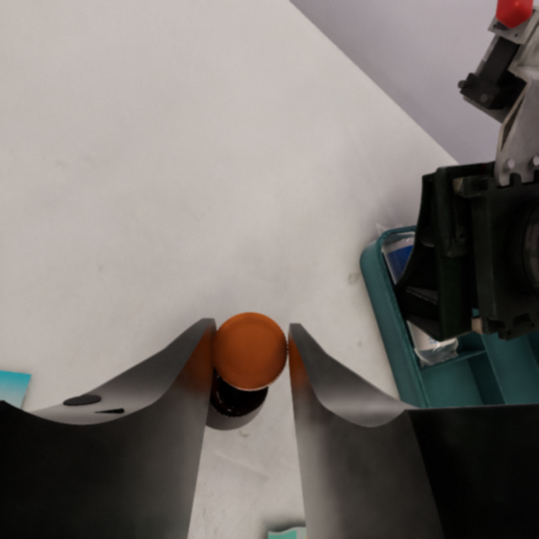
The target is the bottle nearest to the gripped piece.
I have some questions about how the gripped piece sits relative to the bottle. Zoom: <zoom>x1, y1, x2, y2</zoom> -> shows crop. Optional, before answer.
<zoom>150, 250, 360, 460</zoom>
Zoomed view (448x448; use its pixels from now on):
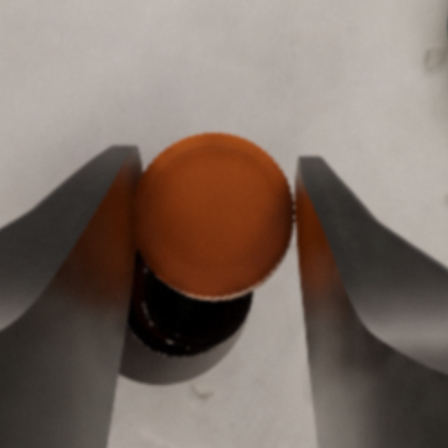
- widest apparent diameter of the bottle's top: 119 px
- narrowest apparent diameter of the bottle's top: 110 px
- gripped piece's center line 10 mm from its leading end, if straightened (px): x=230, y=216

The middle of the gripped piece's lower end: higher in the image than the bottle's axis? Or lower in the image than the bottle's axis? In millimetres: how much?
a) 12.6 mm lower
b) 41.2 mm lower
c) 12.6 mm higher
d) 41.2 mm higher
c

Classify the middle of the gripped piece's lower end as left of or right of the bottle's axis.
left

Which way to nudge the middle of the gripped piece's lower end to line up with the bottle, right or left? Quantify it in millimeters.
2.3 mm right
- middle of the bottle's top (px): x=199, y=288
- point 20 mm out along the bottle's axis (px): x=224, y=289
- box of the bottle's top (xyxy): [143, 231, 253, 349]
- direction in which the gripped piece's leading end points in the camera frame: [-0.01, 0.30, 0.96]
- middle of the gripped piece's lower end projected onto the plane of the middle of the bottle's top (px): x=190, y=227

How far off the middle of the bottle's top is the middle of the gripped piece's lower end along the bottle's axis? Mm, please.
Unclear when looking along the axis: about 16 to 36 mm. A side view would help.
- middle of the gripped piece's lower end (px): x=216, y=220
